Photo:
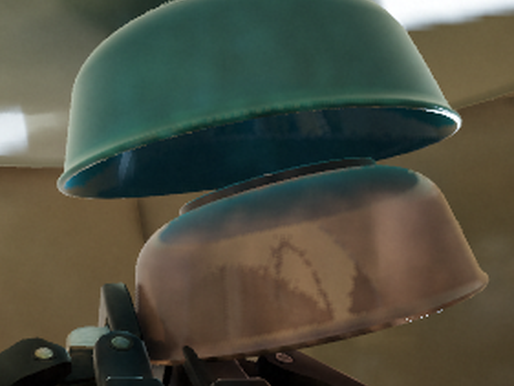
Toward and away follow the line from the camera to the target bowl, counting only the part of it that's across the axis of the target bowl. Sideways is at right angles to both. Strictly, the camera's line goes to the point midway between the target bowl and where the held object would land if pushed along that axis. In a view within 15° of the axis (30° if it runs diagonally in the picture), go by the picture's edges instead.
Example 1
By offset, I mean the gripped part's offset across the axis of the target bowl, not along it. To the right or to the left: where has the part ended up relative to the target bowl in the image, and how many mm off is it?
To the right, 3.5 mm
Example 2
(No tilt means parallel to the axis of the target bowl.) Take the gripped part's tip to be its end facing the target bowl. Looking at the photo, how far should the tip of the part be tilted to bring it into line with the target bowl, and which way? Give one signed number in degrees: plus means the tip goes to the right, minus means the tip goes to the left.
5°
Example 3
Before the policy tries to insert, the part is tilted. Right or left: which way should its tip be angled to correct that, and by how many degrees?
Right, 5 degrees
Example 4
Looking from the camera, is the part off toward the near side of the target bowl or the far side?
Far side
